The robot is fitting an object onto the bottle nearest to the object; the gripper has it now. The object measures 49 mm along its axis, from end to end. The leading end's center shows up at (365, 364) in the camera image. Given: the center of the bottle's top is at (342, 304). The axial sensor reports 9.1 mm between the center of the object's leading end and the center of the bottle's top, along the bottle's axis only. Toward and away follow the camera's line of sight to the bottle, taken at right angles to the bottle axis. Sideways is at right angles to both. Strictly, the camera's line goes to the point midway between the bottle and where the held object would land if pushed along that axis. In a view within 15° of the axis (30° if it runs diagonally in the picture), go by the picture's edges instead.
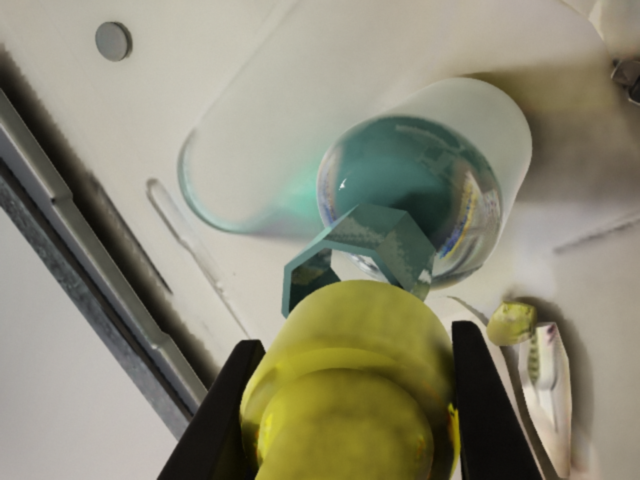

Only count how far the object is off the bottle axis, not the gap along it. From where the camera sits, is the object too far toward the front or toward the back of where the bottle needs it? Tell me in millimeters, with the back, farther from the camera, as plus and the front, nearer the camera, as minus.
+1.3 mm

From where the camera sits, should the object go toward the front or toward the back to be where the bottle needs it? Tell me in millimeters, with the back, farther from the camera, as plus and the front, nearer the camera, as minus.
-1.3 mm

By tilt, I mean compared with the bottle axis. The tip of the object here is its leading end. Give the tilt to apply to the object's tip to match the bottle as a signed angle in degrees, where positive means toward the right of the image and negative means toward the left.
+5.9°

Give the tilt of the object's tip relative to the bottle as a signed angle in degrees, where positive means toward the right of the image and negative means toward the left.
-5.9°

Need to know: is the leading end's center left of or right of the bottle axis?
Right

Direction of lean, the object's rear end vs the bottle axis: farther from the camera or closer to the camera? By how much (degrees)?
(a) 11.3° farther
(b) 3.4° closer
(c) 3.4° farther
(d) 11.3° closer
d

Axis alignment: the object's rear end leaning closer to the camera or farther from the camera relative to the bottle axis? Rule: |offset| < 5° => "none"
Closer

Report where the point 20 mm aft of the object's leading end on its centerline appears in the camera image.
(349, 425)

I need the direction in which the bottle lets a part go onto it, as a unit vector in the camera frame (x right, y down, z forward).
[0.35, -0.33, 0.88]

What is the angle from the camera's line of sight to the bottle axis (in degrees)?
31.1

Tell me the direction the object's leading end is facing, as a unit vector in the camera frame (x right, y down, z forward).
[0.16, -0.23, 0.96]

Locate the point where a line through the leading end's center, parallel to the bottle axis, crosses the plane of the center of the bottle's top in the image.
(380, 339)

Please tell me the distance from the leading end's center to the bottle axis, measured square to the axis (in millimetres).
8.8
